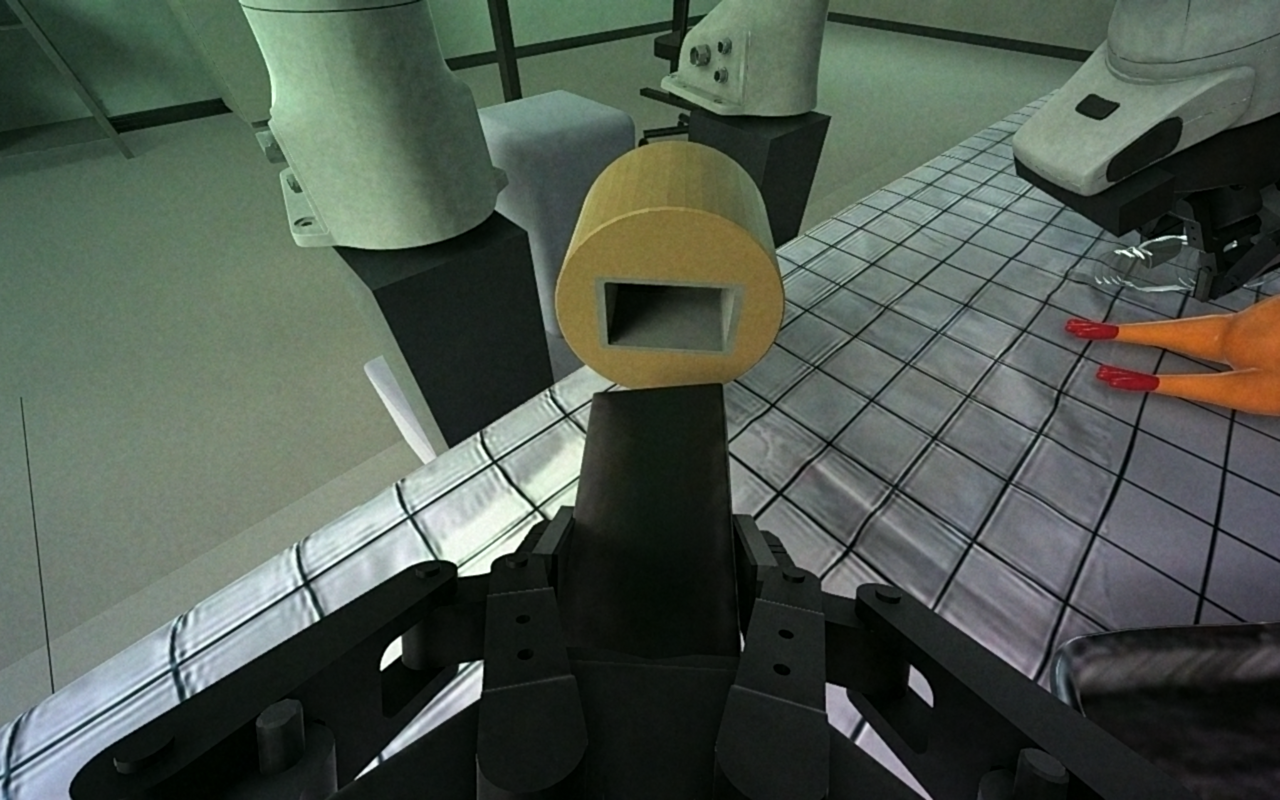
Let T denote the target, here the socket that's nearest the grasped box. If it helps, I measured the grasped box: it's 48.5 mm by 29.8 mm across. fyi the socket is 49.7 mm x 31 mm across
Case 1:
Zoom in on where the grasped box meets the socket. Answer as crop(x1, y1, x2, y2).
crop(410, 160, 940, 690)
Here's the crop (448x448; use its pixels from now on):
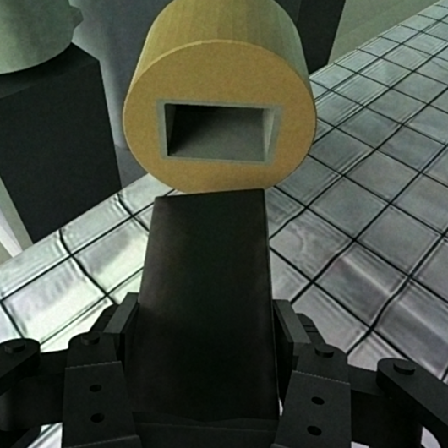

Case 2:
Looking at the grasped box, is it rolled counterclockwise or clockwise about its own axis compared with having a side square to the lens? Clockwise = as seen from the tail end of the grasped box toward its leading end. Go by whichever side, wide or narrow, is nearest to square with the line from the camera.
Counterclockwise

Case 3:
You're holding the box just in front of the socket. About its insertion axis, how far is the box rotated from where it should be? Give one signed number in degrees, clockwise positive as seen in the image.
-11°

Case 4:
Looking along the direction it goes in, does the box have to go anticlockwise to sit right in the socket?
No

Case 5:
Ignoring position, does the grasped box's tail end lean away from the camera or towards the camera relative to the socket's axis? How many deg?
Away, 1 deg

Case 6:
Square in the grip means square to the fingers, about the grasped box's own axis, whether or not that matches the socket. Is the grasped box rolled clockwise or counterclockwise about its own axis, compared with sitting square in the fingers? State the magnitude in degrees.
Counterclockwise, 11 deg

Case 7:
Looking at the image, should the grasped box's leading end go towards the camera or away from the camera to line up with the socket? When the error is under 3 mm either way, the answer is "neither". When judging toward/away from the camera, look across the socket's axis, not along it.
Towards

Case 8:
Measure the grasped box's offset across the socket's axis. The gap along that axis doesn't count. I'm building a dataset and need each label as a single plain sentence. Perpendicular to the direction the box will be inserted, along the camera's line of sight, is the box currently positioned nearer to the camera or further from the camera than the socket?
It is positioned further from the camera.

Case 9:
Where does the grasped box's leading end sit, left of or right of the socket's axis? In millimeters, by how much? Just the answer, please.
0.0 mm

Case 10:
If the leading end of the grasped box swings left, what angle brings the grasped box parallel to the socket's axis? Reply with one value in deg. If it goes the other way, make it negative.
-1
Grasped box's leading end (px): (213,213)
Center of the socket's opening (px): (217,134)
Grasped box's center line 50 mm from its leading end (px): (209,314)
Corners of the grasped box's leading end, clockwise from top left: (154,195), (265,185), (268,229), (169,235)
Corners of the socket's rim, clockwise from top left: (164,103), (276,108), (265,161), (166,156)
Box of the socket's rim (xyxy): [164, 103, 276, 161]
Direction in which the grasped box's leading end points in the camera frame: [0.06, -0.74, 0.67]
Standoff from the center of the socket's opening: 30.8 mm
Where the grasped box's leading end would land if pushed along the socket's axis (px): (215,167)
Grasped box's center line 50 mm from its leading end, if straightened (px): (207,314)
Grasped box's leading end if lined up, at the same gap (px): (215,179)
